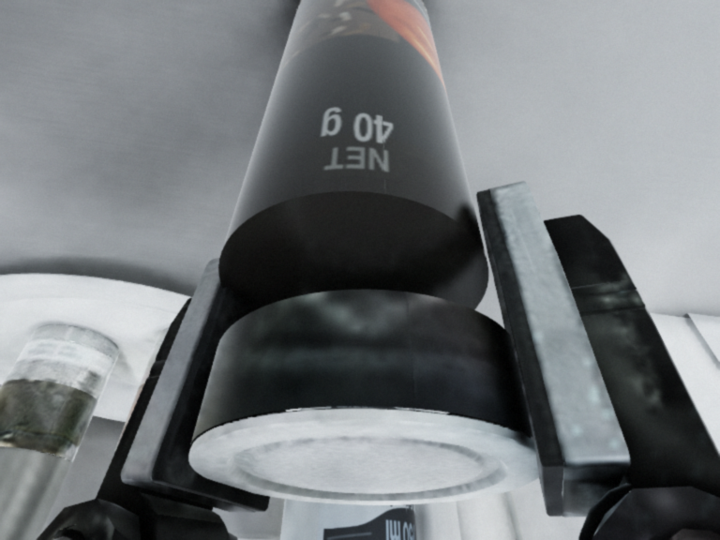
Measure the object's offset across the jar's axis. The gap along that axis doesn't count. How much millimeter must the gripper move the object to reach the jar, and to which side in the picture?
2.1 mm to the left
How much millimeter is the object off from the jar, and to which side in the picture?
2.1 mm to the right
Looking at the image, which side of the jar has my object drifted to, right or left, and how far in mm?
Right, 2.1 mm
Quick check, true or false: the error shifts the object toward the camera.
False
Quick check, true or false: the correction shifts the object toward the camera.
True
